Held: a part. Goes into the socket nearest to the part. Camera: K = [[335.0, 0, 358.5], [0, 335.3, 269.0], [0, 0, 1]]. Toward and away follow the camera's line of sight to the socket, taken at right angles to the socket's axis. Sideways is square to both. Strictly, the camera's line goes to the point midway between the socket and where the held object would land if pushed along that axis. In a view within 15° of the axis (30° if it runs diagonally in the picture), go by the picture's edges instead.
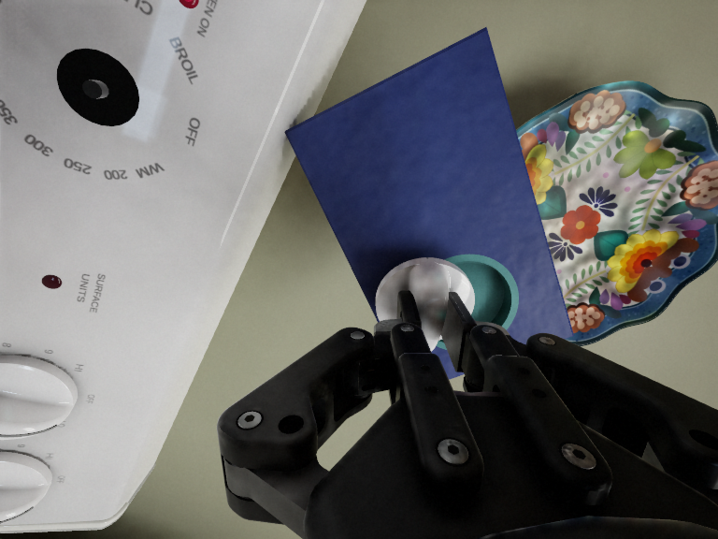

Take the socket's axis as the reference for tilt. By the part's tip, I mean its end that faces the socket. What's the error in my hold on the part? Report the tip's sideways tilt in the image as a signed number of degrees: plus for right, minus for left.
5°
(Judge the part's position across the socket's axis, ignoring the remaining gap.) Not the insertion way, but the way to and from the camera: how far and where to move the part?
18 mm farther from the camera
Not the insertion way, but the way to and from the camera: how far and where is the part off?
18 mm too close to the camera
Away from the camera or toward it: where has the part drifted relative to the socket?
Toward it
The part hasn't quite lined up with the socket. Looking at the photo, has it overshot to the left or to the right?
It has overshot to the left.
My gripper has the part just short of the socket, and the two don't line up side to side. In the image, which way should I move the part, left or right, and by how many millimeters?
Right, 18 mm
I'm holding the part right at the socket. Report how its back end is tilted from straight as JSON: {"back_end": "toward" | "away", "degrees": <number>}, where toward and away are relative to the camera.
{"back_end": "away", "degrees": 9}
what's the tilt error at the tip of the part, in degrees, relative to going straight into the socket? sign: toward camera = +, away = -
+9°
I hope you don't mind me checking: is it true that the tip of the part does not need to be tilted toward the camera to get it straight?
Yes
